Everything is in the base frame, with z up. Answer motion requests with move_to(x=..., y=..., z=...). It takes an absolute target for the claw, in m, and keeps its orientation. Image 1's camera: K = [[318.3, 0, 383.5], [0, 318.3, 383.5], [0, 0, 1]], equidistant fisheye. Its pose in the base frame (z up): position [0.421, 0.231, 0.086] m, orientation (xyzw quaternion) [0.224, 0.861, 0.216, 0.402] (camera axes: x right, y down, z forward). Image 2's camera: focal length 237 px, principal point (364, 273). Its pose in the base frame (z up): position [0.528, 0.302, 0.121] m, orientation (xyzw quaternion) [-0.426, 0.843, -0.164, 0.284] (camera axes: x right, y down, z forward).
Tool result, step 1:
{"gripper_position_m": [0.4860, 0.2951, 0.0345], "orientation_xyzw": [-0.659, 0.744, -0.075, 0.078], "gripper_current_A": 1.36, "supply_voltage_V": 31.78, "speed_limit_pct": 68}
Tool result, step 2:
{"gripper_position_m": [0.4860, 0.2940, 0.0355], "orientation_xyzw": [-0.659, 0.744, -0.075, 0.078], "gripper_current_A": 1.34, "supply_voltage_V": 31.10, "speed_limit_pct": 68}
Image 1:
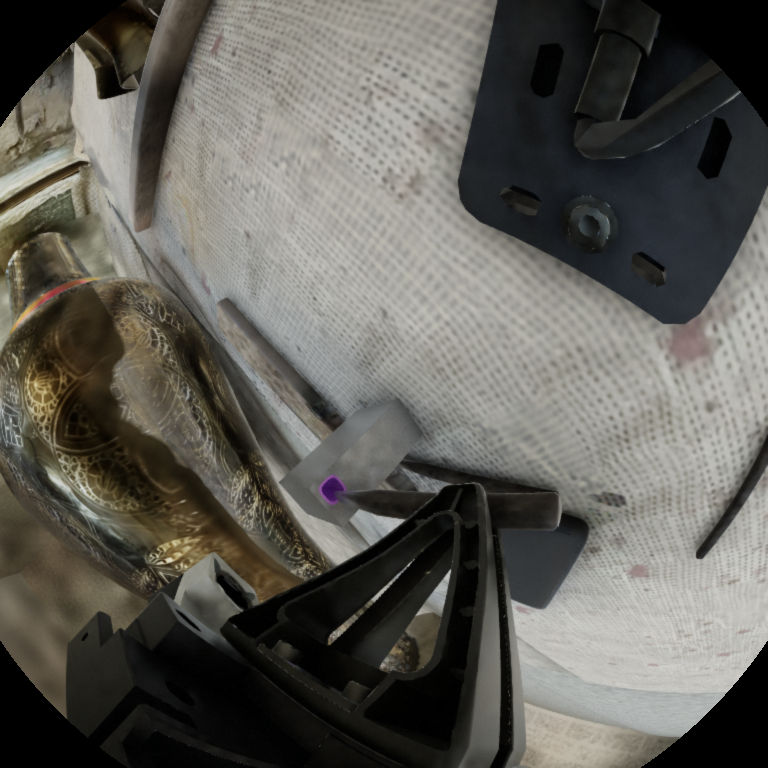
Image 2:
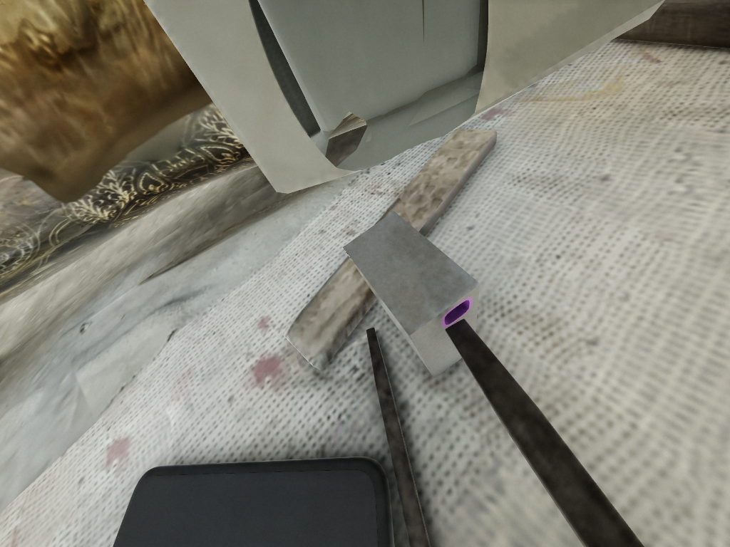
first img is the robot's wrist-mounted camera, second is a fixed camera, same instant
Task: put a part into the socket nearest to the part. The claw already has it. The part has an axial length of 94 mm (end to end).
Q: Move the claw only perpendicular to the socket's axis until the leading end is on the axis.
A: move_to(x=0.4860, y=0.2907, z=0.0345)
